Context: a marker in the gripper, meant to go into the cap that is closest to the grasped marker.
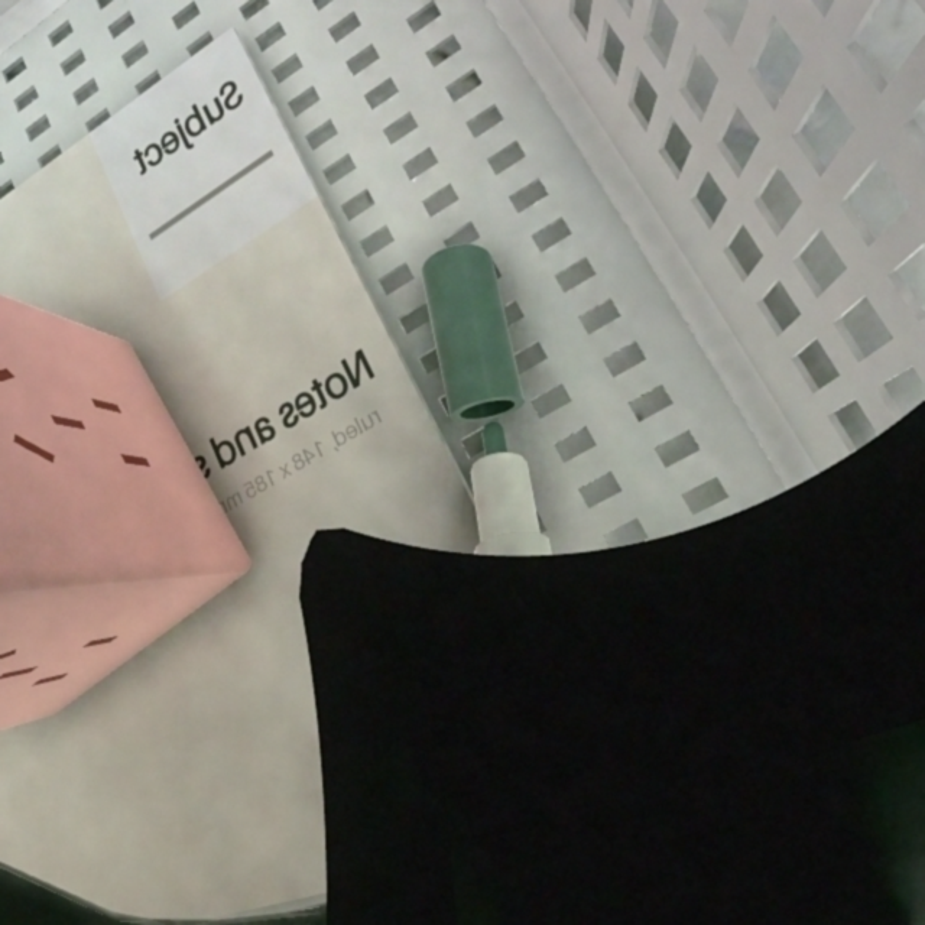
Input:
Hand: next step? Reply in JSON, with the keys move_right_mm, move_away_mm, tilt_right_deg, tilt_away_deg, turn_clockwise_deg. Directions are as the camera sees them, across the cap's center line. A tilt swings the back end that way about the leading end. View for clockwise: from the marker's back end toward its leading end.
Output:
{"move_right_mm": -0.2, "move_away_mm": 2.3, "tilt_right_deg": 2, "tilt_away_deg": 16, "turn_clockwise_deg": 0}

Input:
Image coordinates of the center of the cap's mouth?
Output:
(487, 409)

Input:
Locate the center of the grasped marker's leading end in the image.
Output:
(491, 424)

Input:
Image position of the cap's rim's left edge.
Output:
(459, 415)

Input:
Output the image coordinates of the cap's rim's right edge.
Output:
(515, 403)

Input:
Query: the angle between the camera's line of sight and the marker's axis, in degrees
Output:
60°

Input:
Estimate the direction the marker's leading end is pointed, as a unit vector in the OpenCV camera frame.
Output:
[-0.12, -0.88, 0.46]

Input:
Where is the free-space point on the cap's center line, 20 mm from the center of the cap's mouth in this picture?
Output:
(510, 517)

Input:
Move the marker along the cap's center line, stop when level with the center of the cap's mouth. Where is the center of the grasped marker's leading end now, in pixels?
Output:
(487, 406)

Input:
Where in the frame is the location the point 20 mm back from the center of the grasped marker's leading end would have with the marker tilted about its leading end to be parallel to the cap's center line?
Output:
(515, 535)

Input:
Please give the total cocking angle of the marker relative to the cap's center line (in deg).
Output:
16°
